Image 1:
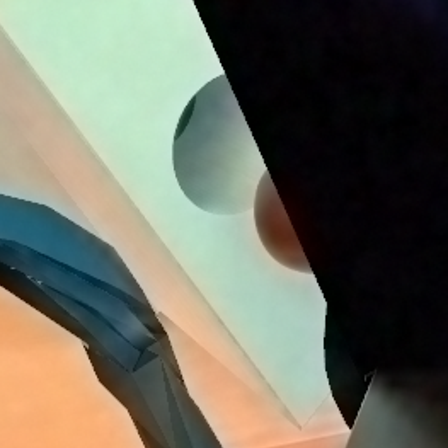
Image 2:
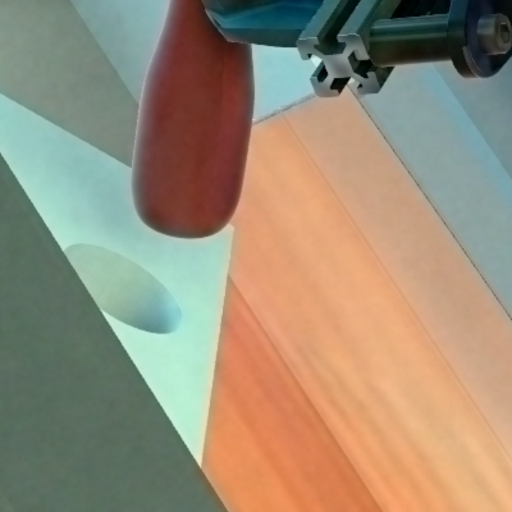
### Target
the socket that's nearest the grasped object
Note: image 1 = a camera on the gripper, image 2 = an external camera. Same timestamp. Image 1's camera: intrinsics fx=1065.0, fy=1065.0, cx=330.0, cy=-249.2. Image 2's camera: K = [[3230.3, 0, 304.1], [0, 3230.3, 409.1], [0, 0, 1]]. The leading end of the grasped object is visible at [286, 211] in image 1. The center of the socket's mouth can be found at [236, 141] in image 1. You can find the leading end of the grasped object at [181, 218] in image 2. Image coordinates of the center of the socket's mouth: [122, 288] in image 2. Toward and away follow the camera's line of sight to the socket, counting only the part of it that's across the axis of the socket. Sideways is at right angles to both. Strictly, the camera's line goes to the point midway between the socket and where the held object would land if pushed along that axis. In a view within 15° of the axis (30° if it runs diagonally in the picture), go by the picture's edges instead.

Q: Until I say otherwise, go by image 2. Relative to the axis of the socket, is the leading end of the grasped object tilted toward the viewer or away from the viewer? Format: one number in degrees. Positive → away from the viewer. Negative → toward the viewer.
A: 8

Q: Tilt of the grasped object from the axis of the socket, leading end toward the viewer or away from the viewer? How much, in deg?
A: 8° away

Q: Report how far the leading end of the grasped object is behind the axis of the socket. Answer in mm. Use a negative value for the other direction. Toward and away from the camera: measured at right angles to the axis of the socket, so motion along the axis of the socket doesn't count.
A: 8.4

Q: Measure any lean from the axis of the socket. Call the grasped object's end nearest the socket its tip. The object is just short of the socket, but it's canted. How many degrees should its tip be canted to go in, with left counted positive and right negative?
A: +22°

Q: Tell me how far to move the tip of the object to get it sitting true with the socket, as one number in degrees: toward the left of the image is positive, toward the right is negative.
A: 22°
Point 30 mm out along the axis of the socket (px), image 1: [332, 186]
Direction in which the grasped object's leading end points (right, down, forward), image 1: [-0.73, 0.36, 0.59]
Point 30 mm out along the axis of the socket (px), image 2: [212, 150]
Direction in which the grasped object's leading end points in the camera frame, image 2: [-0.14, 0.84, 0.53]
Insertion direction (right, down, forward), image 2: [-0.52, 0.75, 0.42]
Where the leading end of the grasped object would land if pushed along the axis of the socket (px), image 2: [142, 277]
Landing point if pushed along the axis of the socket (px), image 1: [246, 190]

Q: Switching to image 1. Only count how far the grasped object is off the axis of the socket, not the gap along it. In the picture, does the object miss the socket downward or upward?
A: It misses downward in the picture.
